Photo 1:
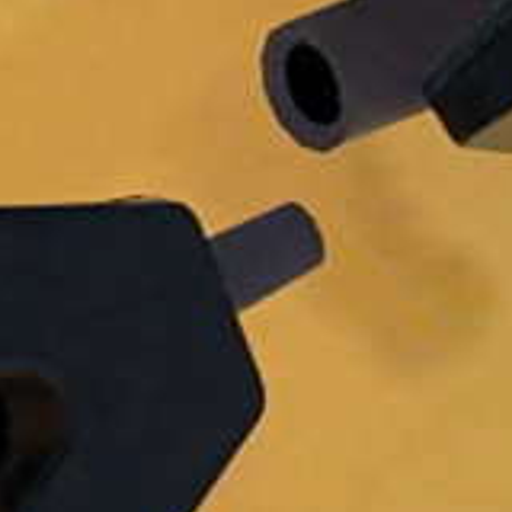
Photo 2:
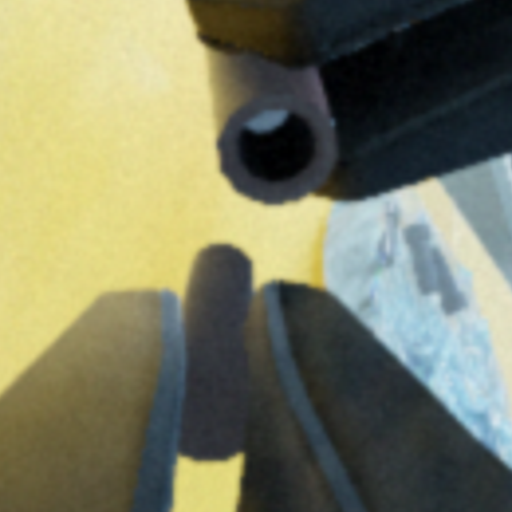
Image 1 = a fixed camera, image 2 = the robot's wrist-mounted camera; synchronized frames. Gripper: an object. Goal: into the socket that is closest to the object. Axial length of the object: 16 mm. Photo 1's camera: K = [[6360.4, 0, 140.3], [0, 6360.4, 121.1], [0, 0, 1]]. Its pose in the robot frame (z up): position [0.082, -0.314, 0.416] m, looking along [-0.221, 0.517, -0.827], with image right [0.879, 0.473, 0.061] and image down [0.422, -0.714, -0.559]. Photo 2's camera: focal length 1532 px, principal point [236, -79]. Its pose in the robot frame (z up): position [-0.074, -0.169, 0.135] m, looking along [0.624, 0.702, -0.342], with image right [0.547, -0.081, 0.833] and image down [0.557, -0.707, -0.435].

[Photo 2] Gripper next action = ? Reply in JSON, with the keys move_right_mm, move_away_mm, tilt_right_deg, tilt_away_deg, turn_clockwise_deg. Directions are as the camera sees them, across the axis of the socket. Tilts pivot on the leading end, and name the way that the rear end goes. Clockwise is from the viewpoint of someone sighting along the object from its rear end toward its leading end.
{"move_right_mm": 4.9, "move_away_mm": -8.0, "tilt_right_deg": 6, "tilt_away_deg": -5, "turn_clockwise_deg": 0}
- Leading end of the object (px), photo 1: [302, 234]
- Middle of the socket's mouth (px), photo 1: [307, 87]
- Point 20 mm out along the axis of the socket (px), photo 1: [52, 184]
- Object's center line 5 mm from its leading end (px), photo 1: [239, 267]
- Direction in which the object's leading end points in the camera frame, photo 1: [0.78, -0.39, 0.48]
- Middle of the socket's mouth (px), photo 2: [277, 150]
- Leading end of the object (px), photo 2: [221, 270]
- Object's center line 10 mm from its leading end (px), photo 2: [213, 358]
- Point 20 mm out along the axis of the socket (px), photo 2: [301, 291]
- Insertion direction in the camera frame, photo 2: [-0.04, -0.26, 0.96]
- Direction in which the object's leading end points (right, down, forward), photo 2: [0.05, -0.35, 0.94]
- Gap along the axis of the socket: 1 mm
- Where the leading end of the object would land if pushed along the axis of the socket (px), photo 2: [221, 261]
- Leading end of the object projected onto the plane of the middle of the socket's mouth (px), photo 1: [319, 227]
